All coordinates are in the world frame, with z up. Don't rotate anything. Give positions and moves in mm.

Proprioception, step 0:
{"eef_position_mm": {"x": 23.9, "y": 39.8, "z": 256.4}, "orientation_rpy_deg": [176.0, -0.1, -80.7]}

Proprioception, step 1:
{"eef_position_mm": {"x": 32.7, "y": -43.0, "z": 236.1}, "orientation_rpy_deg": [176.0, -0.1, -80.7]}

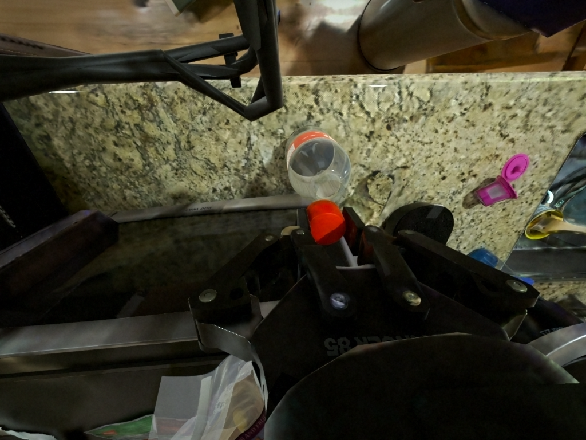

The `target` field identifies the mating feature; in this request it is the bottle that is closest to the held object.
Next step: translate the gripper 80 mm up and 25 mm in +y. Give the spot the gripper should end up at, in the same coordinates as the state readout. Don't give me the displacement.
{"x": 32.7, "y": -18.0, "z": 316.1}
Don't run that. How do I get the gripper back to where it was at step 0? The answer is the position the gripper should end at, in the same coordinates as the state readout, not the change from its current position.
{"x": 23.9, "y": 39.8, "z": 256.4}
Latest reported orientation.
[176.0, -0.1, -80.7]
